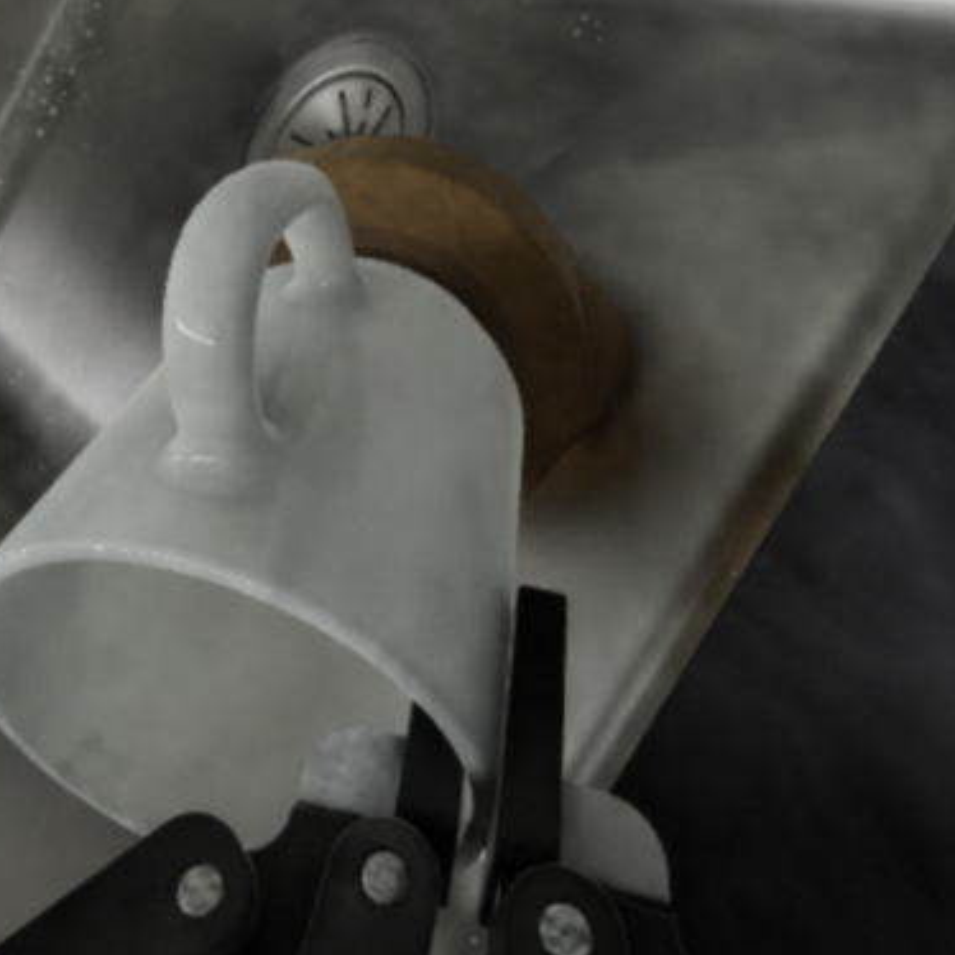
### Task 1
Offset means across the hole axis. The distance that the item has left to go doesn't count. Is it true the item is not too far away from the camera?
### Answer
Yes

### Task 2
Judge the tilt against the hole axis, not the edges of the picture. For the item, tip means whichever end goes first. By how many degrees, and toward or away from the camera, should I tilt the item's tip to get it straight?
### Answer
6 degrees, away from the camera.
